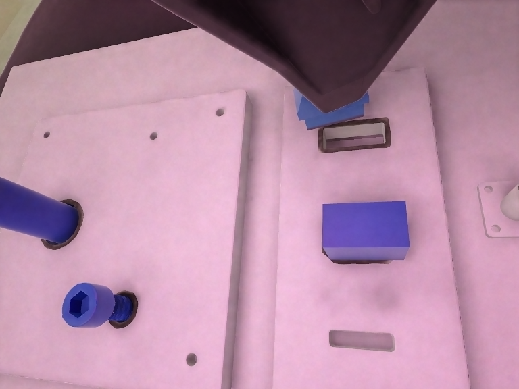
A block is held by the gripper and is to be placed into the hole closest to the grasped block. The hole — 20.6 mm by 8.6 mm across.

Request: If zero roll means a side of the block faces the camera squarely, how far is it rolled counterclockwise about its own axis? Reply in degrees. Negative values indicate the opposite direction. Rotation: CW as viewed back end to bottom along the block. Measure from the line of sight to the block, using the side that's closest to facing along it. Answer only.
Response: 2

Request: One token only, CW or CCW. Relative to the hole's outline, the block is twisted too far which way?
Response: CCW

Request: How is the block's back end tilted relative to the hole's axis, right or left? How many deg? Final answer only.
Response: 0°

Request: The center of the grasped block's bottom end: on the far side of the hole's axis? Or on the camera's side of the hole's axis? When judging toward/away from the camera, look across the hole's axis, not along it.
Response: far side

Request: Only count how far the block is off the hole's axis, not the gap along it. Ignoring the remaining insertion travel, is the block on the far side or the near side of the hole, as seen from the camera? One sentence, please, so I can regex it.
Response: It is on the far side.

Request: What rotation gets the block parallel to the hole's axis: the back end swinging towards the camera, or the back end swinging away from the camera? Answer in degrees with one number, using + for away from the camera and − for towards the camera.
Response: -1

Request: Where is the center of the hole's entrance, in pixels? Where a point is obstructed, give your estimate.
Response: (353, 135)

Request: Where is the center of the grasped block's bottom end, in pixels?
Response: (333, 115)

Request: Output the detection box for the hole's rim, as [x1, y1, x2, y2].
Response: [322, 120, 386, 148]

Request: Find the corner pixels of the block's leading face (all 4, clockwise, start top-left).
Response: (304, 115), (360, 100), (364, 116), (307, 130)

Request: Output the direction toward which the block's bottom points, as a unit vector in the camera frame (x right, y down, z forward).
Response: [0.29, 0.37, 0.88]

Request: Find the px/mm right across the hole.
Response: 3.0

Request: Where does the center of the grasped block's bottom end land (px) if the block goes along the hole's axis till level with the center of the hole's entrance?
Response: (335, 126)

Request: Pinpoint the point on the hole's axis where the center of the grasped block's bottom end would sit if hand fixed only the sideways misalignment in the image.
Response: (352, 124)
